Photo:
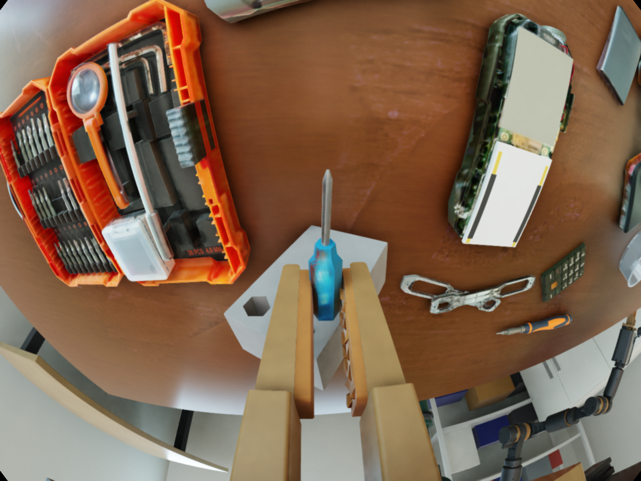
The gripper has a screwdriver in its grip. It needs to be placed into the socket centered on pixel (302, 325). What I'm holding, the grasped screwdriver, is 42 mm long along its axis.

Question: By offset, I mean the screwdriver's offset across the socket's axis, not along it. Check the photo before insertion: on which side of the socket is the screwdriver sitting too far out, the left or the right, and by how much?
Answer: The right, 7.9 mm

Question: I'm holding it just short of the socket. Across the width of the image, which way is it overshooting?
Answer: To the right.

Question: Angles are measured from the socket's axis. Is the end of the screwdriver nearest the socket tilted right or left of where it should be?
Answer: left

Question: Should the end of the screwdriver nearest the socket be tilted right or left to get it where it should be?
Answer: right

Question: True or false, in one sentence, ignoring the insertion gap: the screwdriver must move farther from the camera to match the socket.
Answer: True, it must move farther from the camera.

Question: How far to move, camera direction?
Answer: 11.0 mm away from the camera.

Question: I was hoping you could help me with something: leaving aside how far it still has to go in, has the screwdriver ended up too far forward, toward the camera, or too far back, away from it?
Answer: forward

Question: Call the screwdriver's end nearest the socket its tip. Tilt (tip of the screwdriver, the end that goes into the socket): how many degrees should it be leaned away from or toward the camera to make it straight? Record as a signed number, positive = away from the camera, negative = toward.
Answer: -4°
